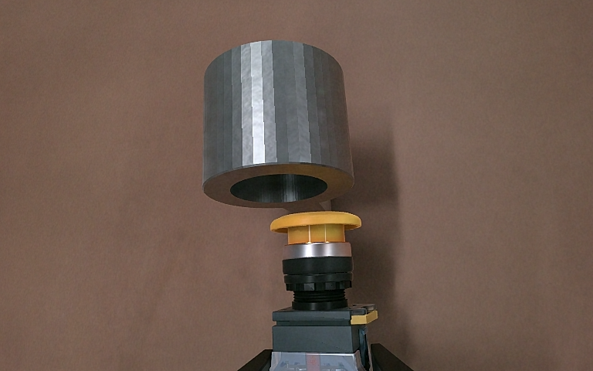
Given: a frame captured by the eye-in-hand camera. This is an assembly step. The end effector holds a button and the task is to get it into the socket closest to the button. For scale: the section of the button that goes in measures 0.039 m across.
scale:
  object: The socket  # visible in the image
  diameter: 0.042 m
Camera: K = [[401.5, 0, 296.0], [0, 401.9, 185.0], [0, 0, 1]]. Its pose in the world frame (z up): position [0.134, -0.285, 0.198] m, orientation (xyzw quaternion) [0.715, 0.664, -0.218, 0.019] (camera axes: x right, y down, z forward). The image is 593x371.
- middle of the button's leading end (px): [315, 214]
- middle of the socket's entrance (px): [279, 189]
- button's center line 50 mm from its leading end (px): [321, 336]
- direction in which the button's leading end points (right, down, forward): [-0.05, -0.98, 0.21]
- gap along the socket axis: 10.9 mm
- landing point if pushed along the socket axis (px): [313, 190]
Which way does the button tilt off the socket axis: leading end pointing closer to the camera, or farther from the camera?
closer
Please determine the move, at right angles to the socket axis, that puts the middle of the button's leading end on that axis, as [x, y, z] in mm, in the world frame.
[0.4, -12.9, 8.7]
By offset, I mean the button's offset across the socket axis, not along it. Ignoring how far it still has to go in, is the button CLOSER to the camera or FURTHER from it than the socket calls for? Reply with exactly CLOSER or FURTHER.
FURTHER
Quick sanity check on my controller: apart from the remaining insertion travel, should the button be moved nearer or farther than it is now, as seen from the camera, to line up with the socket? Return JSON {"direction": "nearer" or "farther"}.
{"direction": "nearer"}
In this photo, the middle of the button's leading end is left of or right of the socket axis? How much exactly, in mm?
right, 15.0 mm
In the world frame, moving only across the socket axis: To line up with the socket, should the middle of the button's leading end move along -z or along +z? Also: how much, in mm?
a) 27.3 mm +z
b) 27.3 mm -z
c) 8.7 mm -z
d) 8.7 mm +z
d
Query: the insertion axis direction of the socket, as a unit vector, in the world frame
[-1.00, -0.03, 0.00]
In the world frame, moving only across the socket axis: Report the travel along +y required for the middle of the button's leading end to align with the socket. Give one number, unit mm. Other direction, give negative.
-12.9
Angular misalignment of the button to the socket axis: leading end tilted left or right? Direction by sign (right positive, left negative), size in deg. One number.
1
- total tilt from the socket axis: 5°
